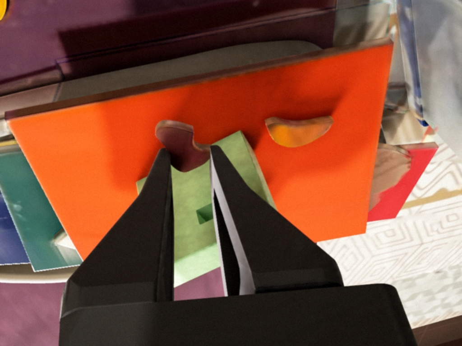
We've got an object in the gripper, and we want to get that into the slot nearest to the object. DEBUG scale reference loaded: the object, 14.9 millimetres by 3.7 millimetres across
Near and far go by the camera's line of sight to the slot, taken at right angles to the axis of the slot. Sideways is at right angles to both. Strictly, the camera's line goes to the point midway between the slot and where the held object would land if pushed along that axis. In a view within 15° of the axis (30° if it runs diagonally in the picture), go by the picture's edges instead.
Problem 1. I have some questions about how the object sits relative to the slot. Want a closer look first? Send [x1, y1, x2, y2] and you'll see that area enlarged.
[110, 100, 300, 290]
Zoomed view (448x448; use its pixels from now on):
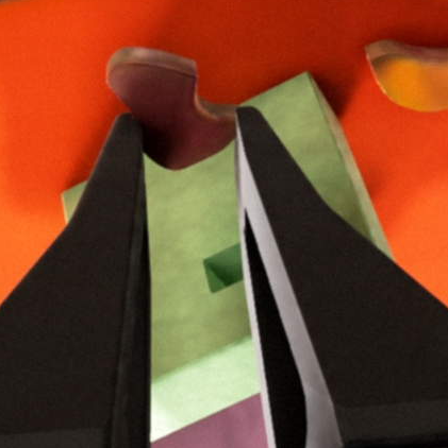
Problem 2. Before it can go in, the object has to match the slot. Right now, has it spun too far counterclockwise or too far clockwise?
clockwise
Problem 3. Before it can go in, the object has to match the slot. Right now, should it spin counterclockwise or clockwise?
counterclockwise
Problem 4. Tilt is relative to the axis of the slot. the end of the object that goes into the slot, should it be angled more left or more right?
left
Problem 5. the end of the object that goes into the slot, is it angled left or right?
right
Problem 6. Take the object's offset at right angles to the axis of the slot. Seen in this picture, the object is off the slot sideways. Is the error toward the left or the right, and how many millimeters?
Toward the right, 4.2 mm
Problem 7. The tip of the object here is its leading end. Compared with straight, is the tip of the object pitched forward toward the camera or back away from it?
The tip is pitched forward toward the camera.
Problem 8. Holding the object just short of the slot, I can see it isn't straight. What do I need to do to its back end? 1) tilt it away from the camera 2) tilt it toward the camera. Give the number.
2
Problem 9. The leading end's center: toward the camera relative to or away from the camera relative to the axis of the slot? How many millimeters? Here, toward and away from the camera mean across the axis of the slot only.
2.7 mm toward
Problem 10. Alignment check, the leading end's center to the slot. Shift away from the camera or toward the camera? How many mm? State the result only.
2.7 mm away
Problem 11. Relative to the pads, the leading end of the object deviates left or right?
right
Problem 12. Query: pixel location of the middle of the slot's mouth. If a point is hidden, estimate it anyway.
[255, 253]
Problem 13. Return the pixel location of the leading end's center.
[208, 150]
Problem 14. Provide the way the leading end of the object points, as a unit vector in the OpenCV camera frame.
[0.49, 0.60, 0.63]
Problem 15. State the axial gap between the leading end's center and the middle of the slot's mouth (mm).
28.9
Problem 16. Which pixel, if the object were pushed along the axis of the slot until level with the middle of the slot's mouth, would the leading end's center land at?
[283, 248]
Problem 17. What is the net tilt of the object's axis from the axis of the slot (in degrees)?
10
